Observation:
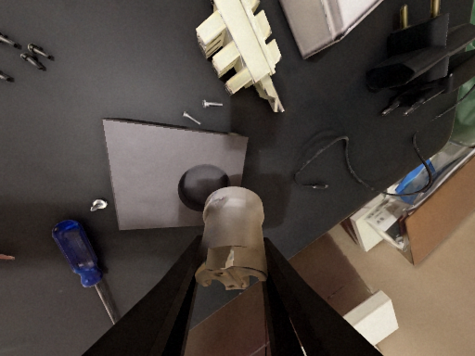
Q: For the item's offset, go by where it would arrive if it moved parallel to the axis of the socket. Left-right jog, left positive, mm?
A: 16.4 mm
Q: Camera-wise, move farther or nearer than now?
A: Nearer
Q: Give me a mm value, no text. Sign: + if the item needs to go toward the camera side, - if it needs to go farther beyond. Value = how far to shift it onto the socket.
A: 10.1
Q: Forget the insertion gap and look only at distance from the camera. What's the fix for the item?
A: Move it toward the camera.
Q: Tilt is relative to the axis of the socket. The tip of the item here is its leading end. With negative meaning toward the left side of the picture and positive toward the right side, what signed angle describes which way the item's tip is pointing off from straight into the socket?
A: +18°
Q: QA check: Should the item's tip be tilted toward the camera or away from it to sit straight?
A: The tip should be tilted 14° away from the camera.
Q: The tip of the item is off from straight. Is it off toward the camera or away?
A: toward
